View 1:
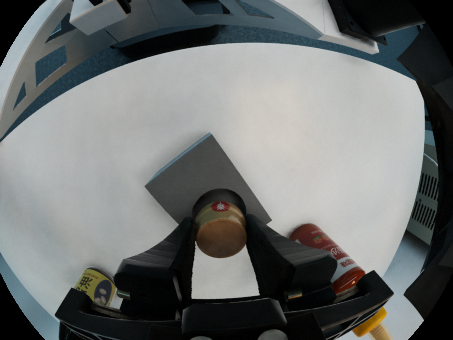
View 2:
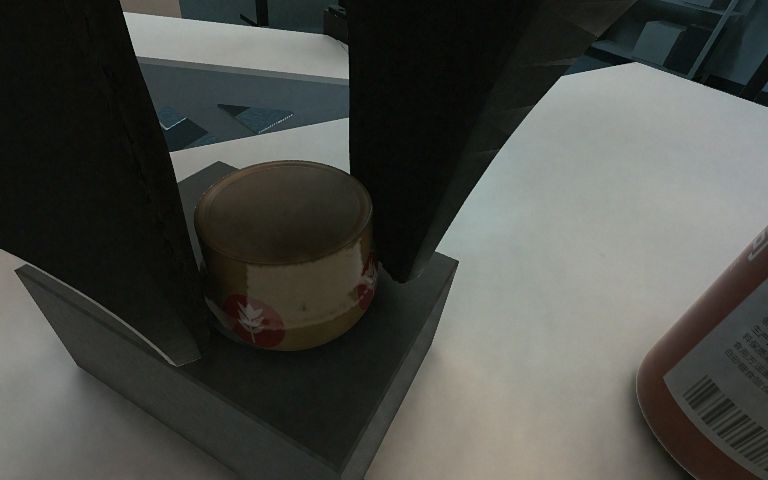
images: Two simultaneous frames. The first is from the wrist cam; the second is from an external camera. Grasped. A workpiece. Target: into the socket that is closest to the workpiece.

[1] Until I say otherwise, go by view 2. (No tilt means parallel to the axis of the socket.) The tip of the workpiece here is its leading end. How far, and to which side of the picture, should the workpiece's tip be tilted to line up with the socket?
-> 3.0° to the left

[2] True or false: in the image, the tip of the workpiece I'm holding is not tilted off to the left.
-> True

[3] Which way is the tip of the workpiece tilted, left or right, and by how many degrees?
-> Right, 3.0 degrees

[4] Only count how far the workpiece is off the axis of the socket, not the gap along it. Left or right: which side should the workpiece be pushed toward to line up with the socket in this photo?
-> left

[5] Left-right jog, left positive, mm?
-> 1.4 mm

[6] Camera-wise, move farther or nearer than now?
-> Farther

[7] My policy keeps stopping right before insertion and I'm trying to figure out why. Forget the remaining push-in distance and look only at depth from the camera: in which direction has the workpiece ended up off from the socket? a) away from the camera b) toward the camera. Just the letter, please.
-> b
